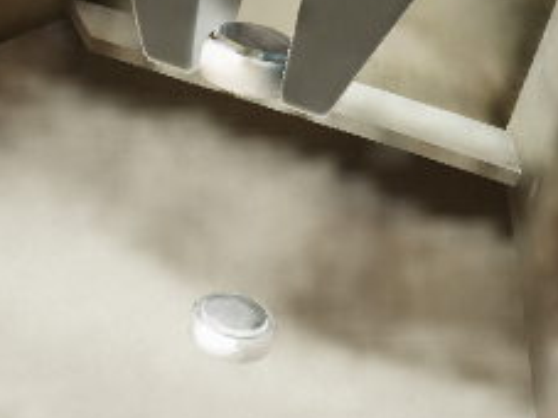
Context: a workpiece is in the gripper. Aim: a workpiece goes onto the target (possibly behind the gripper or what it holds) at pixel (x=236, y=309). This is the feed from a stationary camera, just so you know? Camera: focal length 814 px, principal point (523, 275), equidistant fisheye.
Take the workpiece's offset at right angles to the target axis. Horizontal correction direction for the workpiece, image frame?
right
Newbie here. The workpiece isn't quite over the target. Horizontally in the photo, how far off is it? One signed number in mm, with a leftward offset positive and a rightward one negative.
+4 mm
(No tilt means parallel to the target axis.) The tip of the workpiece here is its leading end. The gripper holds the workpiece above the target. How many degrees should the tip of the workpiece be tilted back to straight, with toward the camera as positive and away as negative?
+4°
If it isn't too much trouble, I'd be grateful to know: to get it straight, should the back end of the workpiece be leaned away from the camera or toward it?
Away
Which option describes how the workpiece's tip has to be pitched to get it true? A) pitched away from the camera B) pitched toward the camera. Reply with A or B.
B
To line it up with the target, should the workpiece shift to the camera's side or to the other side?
the other side
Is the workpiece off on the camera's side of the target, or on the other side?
the camera's side
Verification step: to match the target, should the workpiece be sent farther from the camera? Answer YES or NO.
YES
